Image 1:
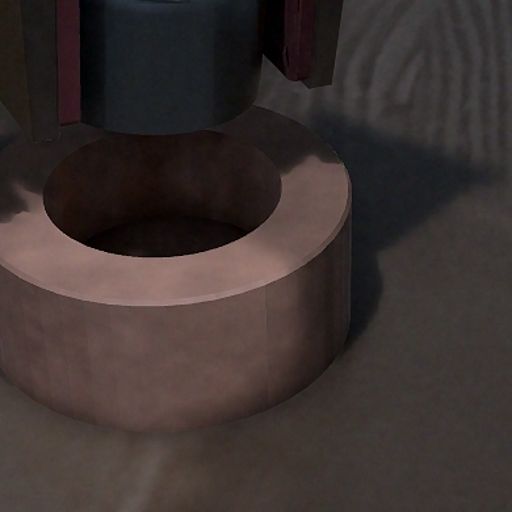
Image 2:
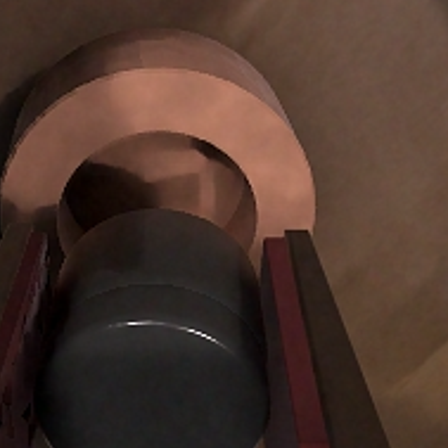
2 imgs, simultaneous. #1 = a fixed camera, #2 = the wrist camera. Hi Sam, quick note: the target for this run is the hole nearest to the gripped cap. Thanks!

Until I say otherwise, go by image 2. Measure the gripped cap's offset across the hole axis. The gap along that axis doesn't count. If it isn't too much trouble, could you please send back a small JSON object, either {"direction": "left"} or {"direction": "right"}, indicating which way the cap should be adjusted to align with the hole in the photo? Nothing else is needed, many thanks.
{"direction": "right"}
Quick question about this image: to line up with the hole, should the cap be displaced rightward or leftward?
It should be displaced rightward.
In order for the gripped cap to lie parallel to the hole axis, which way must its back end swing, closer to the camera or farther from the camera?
Farther
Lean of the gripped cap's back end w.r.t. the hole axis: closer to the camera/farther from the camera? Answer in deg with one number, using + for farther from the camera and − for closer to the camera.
-1.5
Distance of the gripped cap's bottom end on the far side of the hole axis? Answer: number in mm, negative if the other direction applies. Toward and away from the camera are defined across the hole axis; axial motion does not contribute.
4.2
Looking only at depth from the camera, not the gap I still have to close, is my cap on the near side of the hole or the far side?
It's on the far side.
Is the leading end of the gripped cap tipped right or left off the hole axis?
Right
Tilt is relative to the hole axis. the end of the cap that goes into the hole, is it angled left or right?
right
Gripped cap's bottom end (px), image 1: [148, 77]
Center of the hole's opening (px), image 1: [163, 188]
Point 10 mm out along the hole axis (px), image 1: [158, 128]
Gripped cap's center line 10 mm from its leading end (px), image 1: [149, 12]
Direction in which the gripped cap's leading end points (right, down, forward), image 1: [-0.10, 0.81, 0.57]
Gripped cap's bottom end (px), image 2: [158, 298]
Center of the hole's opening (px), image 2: [157, 224]
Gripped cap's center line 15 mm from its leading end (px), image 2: [154, 358]
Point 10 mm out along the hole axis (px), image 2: [160, 255]
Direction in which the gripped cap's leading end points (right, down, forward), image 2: [0.03, -0.52, 0.86]
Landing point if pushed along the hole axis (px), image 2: [153, 246]
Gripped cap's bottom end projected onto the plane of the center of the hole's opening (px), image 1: [155, 173]
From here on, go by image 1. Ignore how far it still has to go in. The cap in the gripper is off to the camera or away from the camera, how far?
Away from the camera, 4.2 mm.
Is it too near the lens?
No
